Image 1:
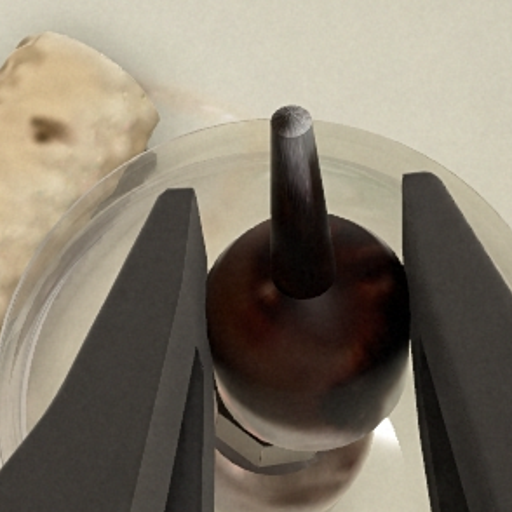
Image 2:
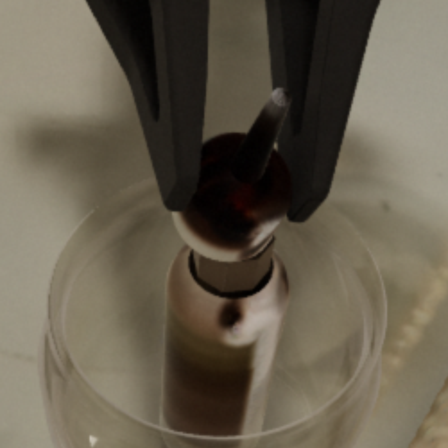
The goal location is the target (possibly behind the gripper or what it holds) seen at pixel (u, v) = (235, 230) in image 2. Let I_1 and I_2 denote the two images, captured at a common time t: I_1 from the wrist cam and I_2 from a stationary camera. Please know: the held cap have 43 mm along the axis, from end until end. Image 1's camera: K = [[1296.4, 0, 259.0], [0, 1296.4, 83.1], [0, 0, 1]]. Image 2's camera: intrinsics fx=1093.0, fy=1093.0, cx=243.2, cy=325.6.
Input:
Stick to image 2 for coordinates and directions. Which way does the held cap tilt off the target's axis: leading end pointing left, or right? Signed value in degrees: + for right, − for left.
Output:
-9
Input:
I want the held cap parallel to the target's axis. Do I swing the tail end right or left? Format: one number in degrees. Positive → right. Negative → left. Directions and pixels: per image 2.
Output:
-9
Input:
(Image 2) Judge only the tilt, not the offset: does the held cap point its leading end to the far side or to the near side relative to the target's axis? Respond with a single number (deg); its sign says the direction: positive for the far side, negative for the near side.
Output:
10
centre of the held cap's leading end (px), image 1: (311, 365)
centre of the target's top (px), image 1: (281, 374)
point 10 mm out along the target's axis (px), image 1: (289, 348)
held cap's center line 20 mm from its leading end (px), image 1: (302, 265)
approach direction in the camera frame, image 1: [-0.07, 0.47, 0.88]
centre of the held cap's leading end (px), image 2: (222, 215)
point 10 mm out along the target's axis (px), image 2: (240, 198)
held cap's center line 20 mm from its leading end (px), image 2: (248, 165)
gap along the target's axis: 4.4 mm
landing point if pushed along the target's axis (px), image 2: (221, 229)
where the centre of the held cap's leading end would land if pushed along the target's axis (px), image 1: (307, 376)
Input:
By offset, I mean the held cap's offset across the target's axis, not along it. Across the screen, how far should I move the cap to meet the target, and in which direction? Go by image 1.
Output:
2.7 mm to the left
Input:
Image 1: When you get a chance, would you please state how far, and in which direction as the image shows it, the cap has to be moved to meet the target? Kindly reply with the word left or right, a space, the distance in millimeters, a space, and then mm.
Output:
left 2.7 mm
